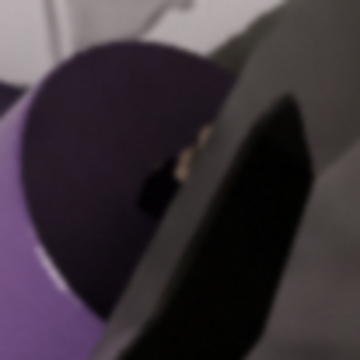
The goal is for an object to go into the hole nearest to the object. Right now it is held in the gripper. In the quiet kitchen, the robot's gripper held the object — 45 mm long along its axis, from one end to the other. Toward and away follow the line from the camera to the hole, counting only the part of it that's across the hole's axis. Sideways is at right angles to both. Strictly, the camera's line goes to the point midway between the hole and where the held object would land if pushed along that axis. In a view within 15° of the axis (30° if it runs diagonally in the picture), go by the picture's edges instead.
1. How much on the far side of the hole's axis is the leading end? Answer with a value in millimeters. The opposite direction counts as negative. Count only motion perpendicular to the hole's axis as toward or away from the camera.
+3
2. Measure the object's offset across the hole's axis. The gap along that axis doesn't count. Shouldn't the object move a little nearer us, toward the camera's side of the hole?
Yes
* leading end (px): (210, 168)
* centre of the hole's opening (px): (179, 195)
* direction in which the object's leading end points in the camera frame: [-0.60, 0.35, 0.73]
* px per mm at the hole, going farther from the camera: 8.5
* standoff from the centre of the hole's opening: 2 mm
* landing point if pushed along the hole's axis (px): (197, 178)
